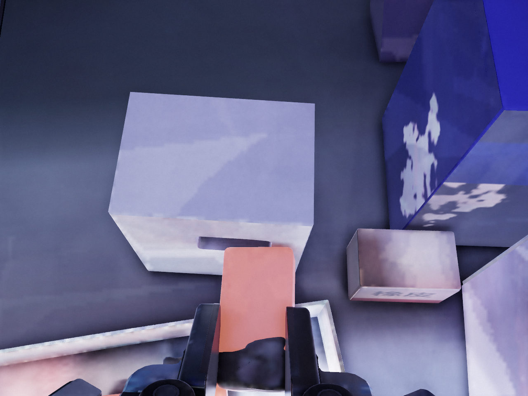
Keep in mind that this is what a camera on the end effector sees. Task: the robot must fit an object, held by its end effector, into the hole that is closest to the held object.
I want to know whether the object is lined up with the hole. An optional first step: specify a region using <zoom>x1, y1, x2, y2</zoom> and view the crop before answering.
<zoom>150, 176, 370, 396</zoom>
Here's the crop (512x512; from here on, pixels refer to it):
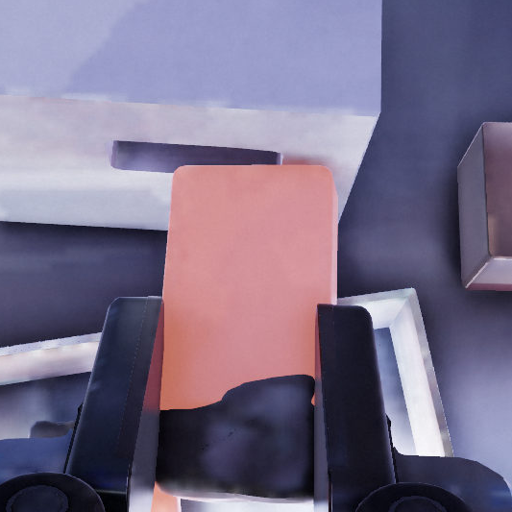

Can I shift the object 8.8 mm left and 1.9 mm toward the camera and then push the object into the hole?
No. Swing the object's rear end 4° away from the camera, pivoting on its leading end. Twist it 10° clockwise, as seen from its rear end. Then make that move, and push it straight in.

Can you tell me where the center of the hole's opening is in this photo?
(194, 160)

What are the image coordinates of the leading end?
(256, 175)

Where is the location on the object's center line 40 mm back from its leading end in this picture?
(242, 473)

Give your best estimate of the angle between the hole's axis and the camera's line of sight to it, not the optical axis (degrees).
72°

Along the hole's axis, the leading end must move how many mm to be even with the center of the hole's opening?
1.0 mm

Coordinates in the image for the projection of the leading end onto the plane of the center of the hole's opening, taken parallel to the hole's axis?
(257, 168)

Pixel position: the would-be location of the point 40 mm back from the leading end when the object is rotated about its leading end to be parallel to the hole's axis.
(240, 475)
